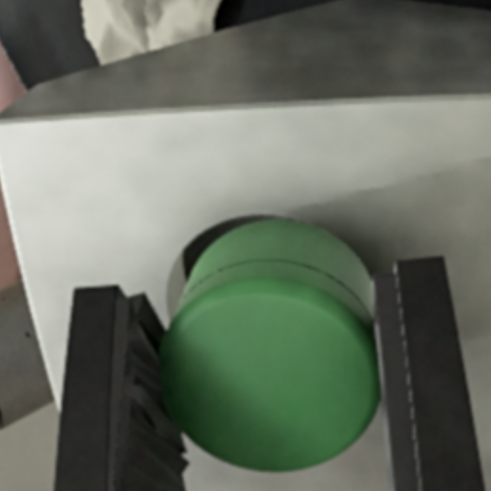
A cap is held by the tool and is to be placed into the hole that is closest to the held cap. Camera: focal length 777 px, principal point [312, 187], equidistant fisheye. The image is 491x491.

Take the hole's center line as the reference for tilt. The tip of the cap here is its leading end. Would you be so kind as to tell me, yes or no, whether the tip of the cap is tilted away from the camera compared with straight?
Yes
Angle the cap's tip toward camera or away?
toward
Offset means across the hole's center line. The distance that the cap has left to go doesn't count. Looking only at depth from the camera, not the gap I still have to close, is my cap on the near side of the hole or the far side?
It's on the near side.
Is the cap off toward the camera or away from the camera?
toward the camera
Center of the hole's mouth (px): [266, 307]
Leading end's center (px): [280, 309]
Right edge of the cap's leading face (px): [374, 323]
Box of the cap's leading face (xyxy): [186, 218, 376, 390]
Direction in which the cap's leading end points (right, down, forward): [0.03, -0.28, 0.96]
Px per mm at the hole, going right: 5.8
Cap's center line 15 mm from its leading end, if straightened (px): [273, 360]
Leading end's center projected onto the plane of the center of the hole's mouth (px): [281, 299]
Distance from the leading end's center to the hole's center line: 3 mm
